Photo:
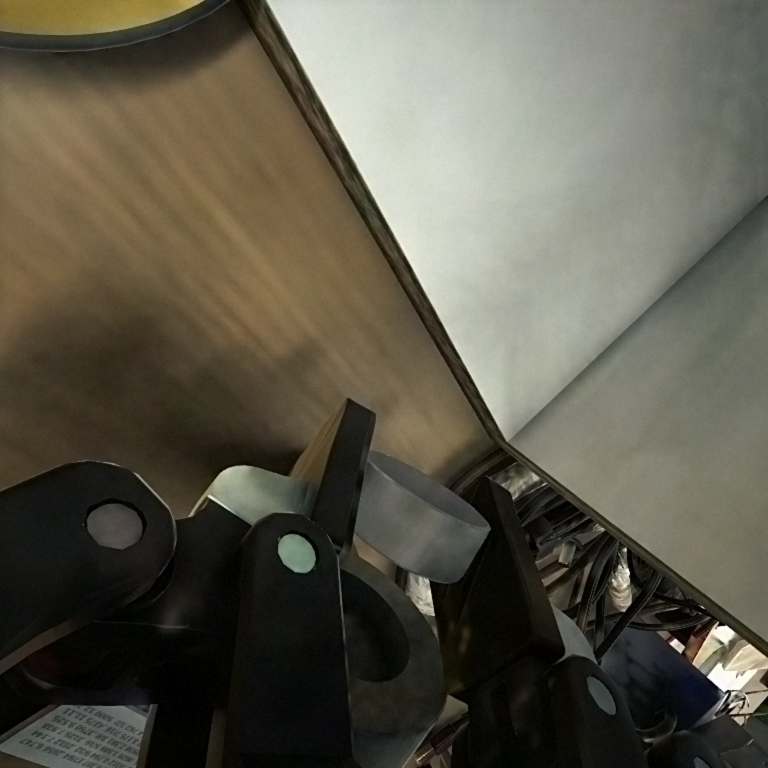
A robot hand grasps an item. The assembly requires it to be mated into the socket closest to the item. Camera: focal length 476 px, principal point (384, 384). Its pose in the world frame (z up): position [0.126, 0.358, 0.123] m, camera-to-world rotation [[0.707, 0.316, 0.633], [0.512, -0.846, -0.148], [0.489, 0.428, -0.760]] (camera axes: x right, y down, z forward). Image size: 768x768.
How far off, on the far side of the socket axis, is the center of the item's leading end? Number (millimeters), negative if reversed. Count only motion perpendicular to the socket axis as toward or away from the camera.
0.3
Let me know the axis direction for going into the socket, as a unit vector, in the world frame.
[0.00, -1.00, 0.00]
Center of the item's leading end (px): (395, 538)
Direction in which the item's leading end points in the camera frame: [-0.50, 0.87, 0.03]
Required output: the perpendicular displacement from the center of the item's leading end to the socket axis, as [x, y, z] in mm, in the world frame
[-0.2, 0.0, 0.2]
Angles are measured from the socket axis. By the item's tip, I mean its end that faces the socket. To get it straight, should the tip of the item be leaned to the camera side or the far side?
Lean it 7° to the far side.
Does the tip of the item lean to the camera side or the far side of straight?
It leans to the camera side, by 7°.
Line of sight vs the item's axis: 74°
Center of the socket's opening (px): (346, 615)
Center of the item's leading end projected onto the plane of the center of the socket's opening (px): (346, 614)
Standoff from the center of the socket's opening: 18.6 mm
